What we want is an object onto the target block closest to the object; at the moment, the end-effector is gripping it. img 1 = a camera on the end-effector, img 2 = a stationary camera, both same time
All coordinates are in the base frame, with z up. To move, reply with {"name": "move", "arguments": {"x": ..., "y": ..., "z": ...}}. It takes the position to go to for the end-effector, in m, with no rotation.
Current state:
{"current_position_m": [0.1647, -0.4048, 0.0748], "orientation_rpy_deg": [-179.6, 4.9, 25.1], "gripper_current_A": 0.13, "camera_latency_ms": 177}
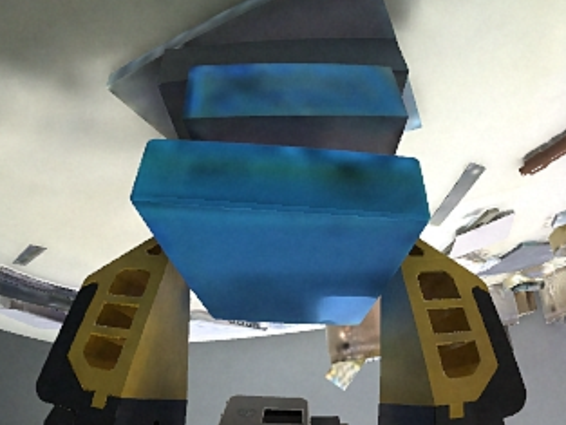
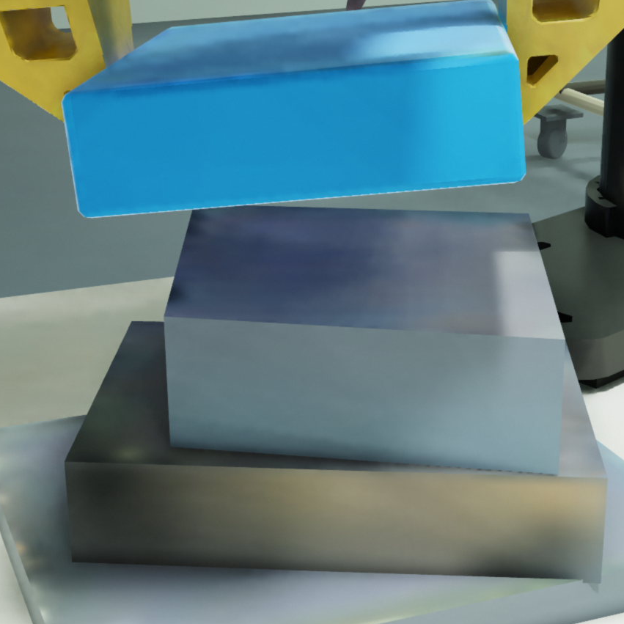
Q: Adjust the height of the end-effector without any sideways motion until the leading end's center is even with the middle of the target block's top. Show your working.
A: Now at [0.1647, -0.4048, 0.0748]
Move by [0.0000, 0.0000, -0.0222]
x: 0.1647 + 0.0000 = 0.1647
y: -0.4048 + 0.0000 = -0.4048
z: 0.0748 - 0.0222 = 0.0526
=> {"name": "move", "arguments": {"x": 0.1647, "y": -0.4048, "z": 0.0526}}
